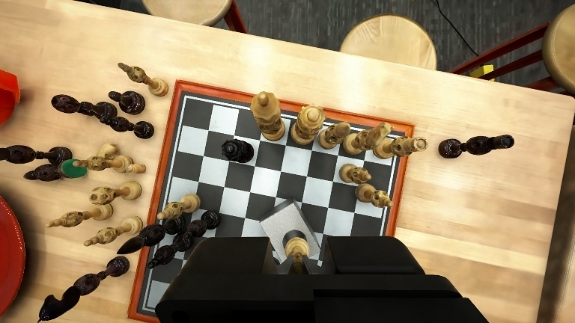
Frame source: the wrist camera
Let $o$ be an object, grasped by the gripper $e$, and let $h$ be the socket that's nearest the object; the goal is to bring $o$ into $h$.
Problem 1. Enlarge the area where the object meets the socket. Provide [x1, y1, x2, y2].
[230, 193, 360, 323]
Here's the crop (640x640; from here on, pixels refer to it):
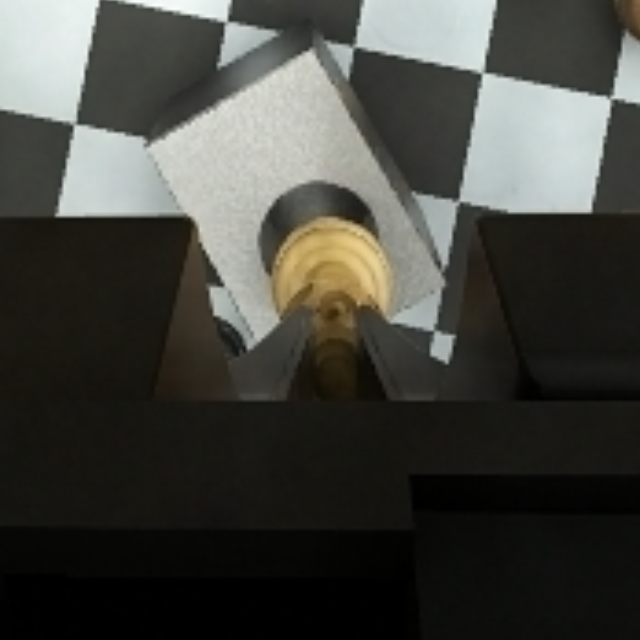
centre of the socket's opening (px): (319, 243)
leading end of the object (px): (330, 282)
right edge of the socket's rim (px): (380, 239)
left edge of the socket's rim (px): (257, 247)
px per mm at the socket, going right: 4.0
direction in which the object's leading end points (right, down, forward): [0.04, 0.25, 0.97]
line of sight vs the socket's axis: 23.8 degrees
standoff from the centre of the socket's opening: 11.9 mm
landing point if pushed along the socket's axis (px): (328, 259)

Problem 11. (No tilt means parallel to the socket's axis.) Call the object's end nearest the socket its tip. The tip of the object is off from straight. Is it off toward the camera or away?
away

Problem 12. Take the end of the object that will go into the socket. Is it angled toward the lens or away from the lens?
Away from the lens

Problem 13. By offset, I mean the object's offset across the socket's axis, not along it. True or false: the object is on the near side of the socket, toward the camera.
False

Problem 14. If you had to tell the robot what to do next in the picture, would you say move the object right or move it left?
I'd say move it left.

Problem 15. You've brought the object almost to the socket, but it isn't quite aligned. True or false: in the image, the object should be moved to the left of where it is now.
True
